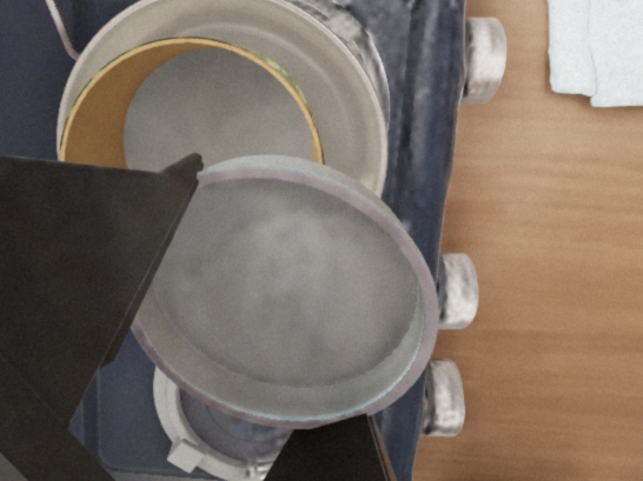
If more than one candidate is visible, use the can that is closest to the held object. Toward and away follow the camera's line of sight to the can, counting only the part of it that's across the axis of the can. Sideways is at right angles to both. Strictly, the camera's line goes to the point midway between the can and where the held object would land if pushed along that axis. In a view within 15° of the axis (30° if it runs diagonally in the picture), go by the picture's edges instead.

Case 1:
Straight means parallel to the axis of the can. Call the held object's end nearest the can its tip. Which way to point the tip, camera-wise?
Away from the camera.

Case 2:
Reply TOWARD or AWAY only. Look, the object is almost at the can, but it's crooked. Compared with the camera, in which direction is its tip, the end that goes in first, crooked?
TOWARD

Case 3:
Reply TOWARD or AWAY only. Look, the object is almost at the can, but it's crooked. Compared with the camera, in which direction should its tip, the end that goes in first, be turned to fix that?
AWAY

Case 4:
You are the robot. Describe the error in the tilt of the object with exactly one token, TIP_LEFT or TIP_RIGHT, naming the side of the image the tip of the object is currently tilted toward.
TIP_RIGHT

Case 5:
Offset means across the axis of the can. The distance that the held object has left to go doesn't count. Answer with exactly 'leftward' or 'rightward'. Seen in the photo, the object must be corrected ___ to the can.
leftward

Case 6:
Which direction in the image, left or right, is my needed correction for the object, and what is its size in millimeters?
Left, 27.3 mm

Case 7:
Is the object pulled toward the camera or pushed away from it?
pushed
